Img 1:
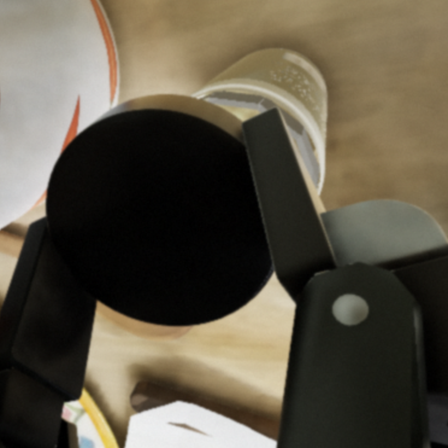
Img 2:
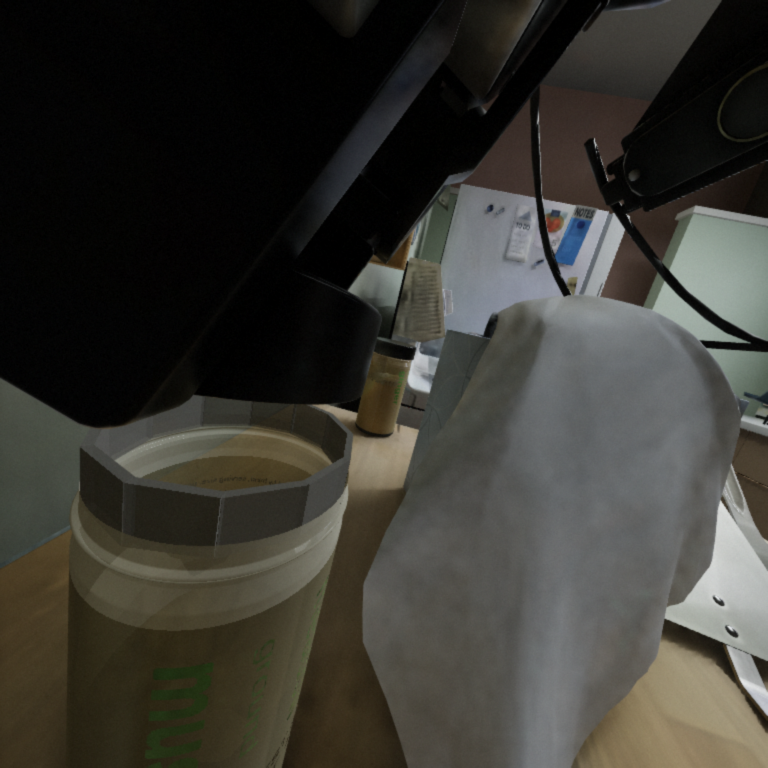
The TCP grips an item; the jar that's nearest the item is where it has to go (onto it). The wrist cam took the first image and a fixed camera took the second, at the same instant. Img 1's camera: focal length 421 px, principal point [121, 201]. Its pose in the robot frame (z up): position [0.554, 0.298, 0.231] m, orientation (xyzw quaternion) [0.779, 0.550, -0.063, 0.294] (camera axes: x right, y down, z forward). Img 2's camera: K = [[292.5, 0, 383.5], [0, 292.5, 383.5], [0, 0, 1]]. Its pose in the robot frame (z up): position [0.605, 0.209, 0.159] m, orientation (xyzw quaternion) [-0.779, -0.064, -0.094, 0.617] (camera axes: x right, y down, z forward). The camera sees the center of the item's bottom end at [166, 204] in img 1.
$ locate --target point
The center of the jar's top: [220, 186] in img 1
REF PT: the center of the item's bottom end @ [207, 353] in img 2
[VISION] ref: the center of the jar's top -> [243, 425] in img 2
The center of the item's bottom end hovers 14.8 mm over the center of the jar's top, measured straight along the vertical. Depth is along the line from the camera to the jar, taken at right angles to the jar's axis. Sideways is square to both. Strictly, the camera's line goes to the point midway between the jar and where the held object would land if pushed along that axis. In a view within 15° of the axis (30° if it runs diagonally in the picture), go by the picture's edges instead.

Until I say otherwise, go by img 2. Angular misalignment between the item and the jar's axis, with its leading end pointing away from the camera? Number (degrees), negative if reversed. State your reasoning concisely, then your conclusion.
Leading end at [207, 353]
10 mm back along its center line: [221, 289]
If it were straight, that would be at [214, 287]
The difference has a component of 0.4 px farther from the camera
At about 0.46 px/mm, that's 0.4 / 0.46 = 0.9 mm
Its rear end leans asin(0.9 / 10) = 5° that way, so its leading end points closer to the camera
Final answer: -5
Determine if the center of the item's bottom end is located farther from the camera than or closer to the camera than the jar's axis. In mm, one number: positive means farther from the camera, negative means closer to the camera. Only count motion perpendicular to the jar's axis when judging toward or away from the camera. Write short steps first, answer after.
Img 2: leading end at [207, 353], jar at [243, 425]
Img 1: leading end at [166, 204], jar at [220, 186]
Let g be the gap along the axis, d the offset away from img 2's camera, and s the offset to the right in img 2
s ≈ -6.7 mm
In img 2 it looks 10.8 mm out along the axis: 0.91 g + 0.41 d + 0.02 s = 10.8
In img 1 it looks 9.8 mm out along the axis: 0.42 g - 0.87 d + 0.26 s = 9.8
Solving: g = 14.8 mm, d = -6.1 mm
Final answer: -6.1
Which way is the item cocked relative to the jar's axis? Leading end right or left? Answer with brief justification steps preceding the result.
Leading end at [207, 353]
10 mm back along its center line: [221, 289]
If it were straight, that would be at [214, 287]
The difference has a component of 7.2 px right
At about 7.75 px/mm, that's 7.2 / 7.75 = 0.9 mm
Its rear end leans asin(0.9 / 10) = 5° that way, so its leading end points left
Final answer: left
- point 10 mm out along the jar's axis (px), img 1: [210, 201]
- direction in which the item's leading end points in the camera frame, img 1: [0.31, -0.41, 0.86]
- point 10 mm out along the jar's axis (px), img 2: [249, 376]
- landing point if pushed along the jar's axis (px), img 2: [199, 438]
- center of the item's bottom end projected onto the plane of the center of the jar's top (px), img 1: [185, 181]
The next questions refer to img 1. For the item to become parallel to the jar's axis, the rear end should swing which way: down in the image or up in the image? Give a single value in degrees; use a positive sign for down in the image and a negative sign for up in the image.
0
